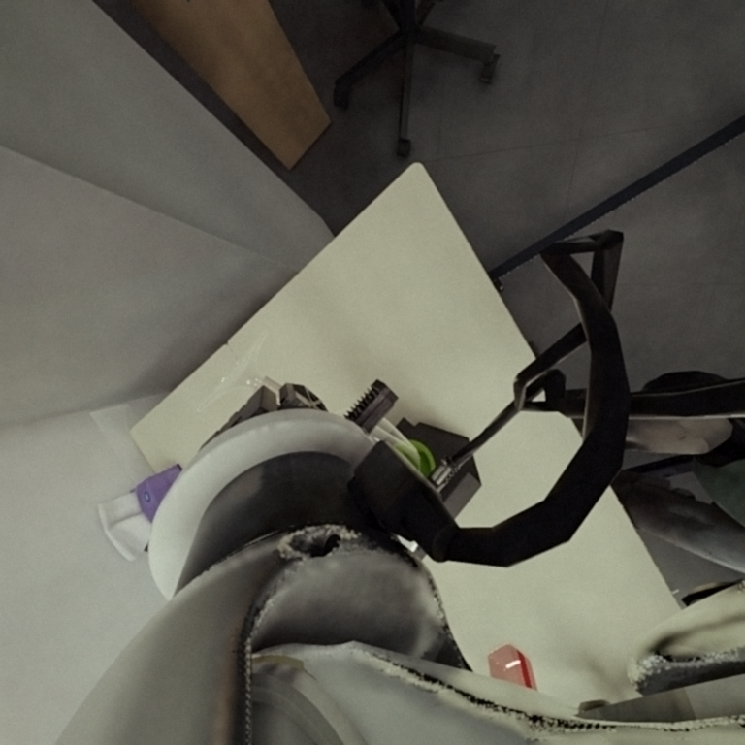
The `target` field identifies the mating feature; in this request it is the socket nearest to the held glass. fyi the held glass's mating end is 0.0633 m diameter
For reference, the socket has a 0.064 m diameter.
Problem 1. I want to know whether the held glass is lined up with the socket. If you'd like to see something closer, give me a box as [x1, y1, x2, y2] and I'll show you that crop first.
[180, 370, 470, 660]
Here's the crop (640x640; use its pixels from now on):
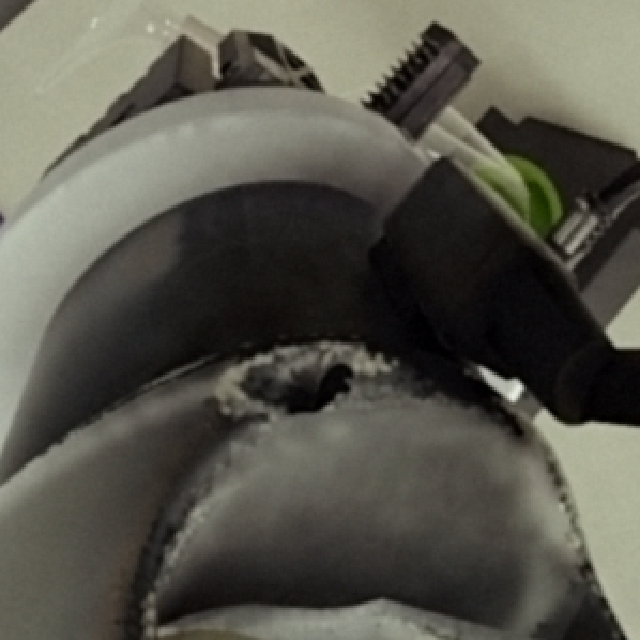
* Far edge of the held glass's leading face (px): (446, 199)
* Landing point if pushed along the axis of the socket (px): (489, 228)
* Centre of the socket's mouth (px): (490, 228)
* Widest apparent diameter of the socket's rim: 143 px
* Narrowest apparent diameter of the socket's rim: 114 px
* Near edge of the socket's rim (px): (544, 263)
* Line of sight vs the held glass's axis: 47.2°
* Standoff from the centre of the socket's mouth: 0.0091 m
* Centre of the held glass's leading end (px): (479, 221)

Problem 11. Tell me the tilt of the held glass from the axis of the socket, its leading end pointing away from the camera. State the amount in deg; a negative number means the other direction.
-10.1

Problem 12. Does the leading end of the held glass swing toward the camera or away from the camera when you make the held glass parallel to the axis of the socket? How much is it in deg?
10.1° away
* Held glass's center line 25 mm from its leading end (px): (442, 199)
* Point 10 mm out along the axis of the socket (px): (479, 221)
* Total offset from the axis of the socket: 0.0007 m
